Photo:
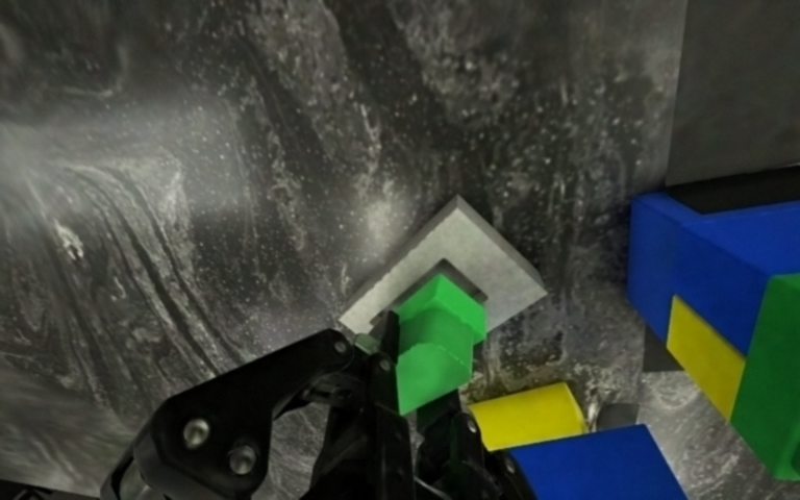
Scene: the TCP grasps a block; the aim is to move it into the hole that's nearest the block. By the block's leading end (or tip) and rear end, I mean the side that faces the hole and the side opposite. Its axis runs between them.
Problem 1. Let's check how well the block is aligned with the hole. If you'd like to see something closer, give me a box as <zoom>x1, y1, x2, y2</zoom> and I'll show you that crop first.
<zoom>310, 210, 530, 430</zoom>
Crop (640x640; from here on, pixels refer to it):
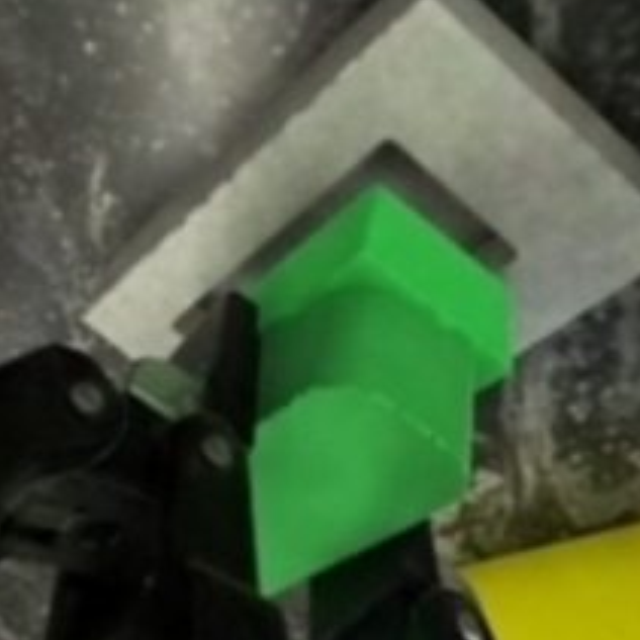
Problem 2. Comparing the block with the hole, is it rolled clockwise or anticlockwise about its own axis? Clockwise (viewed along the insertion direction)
anticlockwise
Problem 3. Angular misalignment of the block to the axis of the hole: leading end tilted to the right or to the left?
right
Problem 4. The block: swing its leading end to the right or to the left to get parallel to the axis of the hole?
left
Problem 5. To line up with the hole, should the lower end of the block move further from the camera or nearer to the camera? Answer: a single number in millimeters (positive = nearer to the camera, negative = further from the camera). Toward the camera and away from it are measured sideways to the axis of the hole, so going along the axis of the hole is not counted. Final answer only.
-2.2
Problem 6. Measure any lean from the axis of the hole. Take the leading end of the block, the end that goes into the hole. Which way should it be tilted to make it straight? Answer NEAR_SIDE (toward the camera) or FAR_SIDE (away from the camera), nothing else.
FAR_SIDE
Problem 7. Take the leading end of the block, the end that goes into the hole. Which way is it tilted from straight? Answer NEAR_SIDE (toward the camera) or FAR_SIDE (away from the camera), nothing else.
NEAR_SIDE
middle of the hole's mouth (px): (332, 292)
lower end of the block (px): (327, 324)
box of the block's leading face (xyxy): [170, 179, 514, 438]
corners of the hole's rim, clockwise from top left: (167, 325), (388, 135), (521, 254), (287, 420)
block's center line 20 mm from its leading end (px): (306, 409)
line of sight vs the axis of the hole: 38°
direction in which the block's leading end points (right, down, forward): [0.24, -0.51, 0.83]
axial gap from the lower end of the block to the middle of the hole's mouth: 12.5 mm
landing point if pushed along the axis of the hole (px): (334, 283)
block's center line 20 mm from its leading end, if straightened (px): (313, 402)
